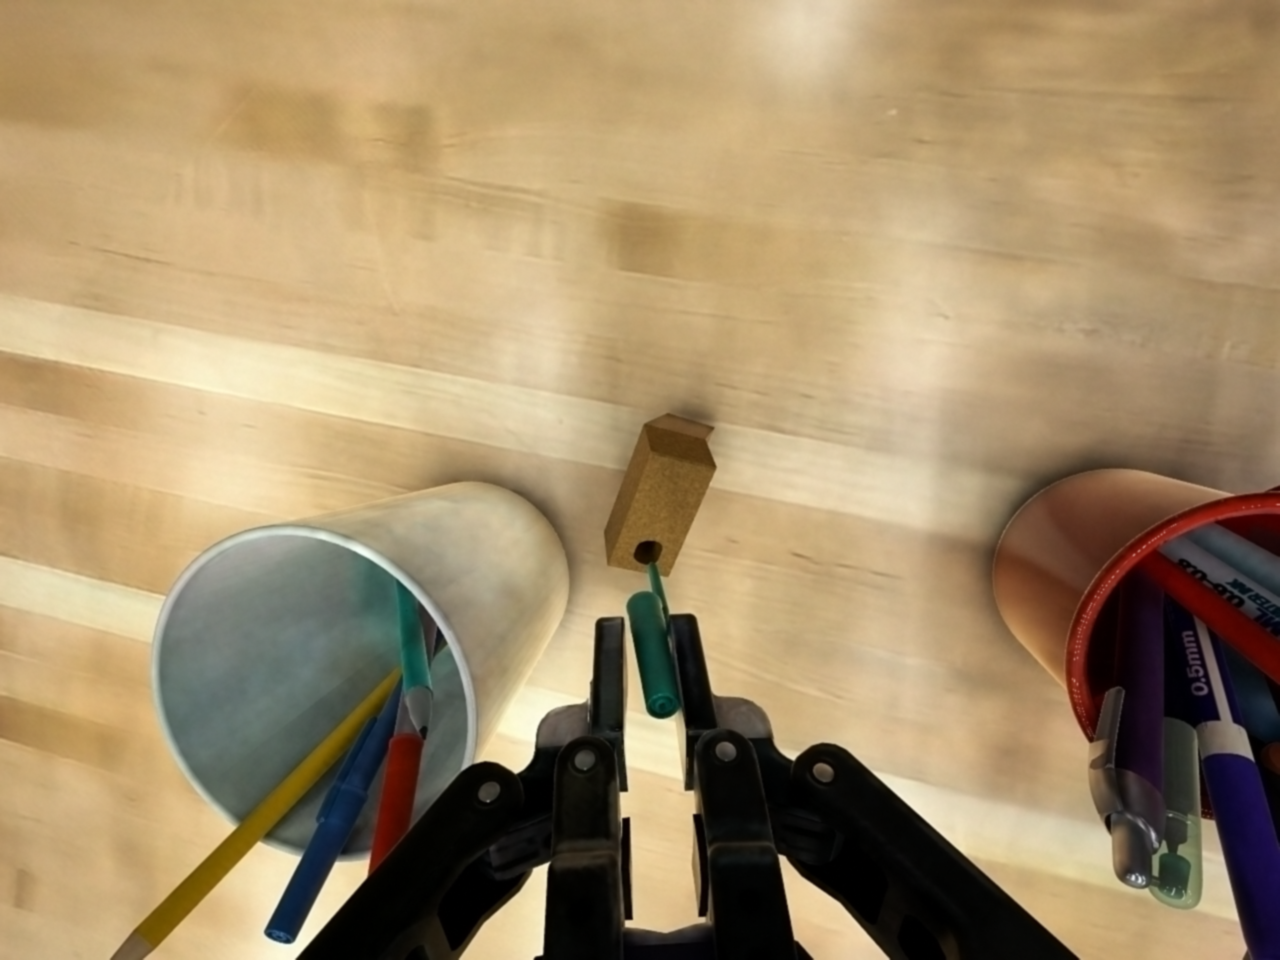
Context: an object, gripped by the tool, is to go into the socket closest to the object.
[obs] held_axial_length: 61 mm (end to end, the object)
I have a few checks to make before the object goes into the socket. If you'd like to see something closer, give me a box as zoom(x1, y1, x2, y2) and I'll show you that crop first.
zoom(540, 450, 730, 640)
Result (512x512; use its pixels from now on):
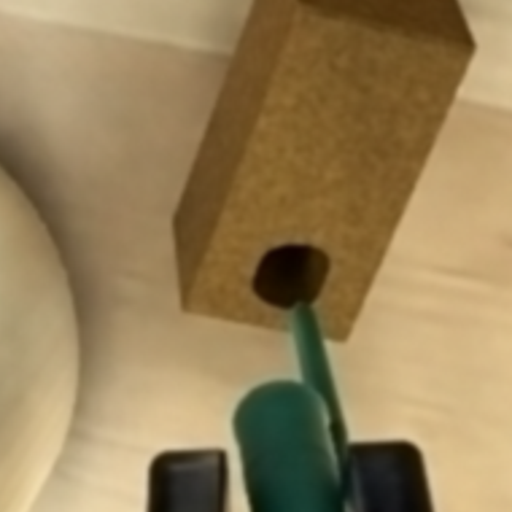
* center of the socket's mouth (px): [290, 276]
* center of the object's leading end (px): [300, 311]
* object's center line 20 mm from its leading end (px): [321, 413]
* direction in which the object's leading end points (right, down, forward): [-0.09, -0.41, 0.91]
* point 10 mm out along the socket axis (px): [300, 328]
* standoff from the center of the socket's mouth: 11.7 mm
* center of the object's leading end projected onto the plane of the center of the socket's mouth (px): [289, 250]
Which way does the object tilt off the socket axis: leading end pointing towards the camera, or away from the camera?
away
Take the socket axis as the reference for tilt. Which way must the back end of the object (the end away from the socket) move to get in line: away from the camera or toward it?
Away from the camera
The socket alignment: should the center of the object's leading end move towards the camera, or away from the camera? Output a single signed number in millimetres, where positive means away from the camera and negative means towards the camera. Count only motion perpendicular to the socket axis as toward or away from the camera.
3.8
